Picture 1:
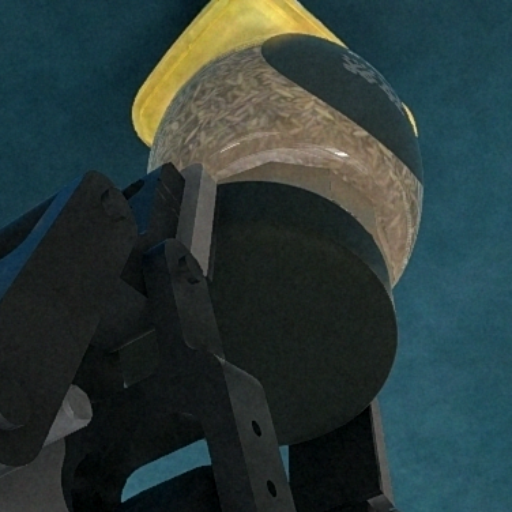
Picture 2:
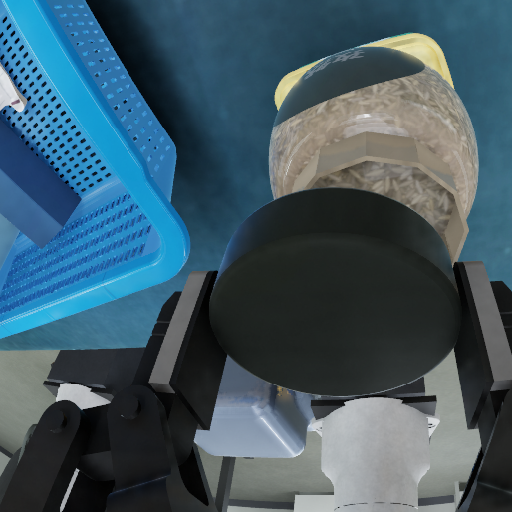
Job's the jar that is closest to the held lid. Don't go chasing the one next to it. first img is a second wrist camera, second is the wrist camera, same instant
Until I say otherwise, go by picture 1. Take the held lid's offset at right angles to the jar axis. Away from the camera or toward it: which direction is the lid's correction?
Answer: Away from the camera.
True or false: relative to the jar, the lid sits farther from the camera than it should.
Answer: False
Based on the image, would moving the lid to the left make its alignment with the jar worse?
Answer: Yes
